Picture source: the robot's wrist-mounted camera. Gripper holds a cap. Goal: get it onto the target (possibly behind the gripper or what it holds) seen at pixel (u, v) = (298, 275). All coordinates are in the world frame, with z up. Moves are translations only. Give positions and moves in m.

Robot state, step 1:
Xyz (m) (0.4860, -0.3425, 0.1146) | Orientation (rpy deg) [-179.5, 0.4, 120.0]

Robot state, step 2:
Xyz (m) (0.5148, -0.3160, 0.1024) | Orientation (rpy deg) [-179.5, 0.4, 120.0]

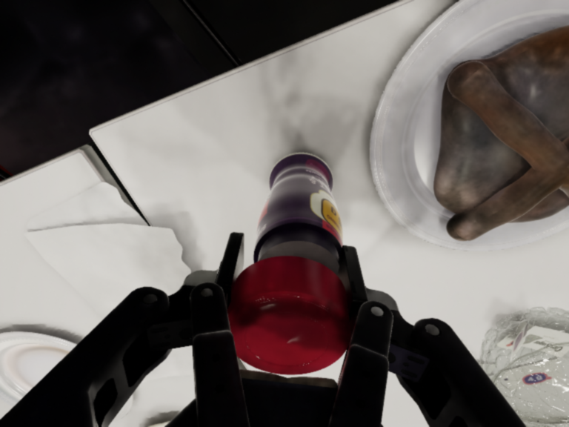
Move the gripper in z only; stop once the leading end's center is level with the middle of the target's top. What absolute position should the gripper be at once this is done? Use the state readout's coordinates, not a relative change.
(0.5148, -0.3160, 0.0833)

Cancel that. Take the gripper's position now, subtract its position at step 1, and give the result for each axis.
(0.0288, 0.0265, -0.0122)

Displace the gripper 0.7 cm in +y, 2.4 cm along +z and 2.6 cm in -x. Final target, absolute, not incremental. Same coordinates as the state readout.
(0.4888, -0.3090, 0.1264)

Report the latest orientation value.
[-179.5, 0.4, 120.0]
